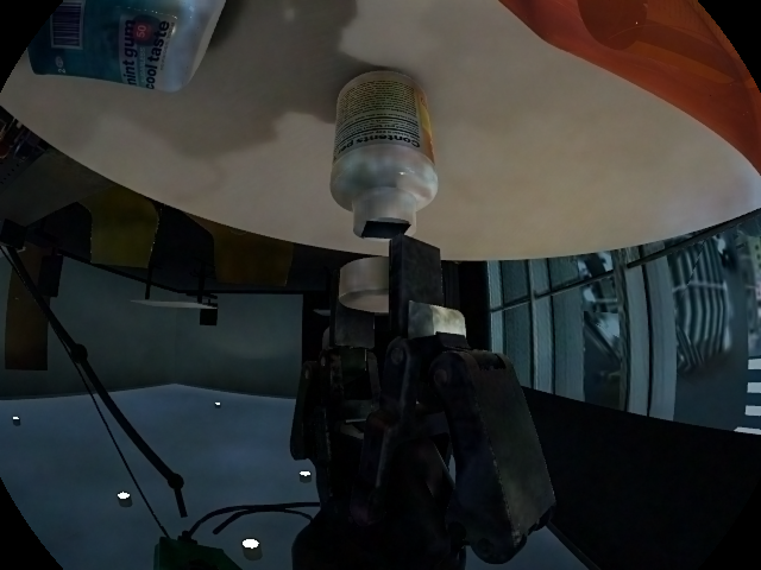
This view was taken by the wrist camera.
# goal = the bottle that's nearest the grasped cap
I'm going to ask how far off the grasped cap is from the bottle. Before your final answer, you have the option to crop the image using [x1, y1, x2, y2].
[300, 170, 460, 330]
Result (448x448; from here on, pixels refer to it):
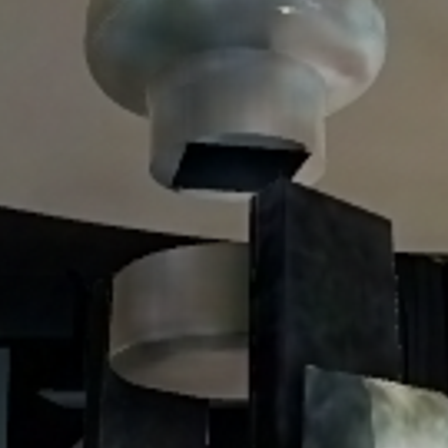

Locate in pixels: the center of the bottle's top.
[237, 170]

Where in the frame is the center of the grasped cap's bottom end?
[238, 292]

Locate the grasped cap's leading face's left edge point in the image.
[114, 291]

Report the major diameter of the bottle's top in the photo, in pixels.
177

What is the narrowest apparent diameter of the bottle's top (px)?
67

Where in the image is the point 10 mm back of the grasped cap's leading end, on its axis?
[237, 353]

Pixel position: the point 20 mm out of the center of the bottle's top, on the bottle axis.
[239, 281]

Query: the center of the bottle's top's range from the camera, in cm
14.4 cm

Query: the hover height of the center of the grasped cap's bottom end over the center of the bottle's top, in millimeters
23.8

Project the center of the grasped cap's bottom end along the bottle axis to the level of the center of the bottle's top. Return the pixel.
[235, 153]

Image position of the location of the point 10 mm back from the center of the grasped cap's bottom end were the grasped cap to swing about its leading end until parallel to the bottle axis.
[239, 355]

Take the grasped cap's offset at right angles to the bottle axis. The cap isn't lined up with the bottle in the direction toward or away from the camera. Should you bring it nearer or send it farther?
Farther

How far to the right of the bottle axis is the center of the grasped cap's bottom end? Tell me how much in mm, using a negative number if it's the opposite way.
-0.3

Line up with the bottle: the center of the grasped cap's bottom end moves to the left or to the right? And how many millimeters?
0.3 mm right

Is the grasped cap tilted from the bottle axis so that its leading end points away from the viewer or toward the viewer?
away

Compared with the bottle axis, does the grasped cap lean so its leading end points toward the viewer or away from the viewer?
away

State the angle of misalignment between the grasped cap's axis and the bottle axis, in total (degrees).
7
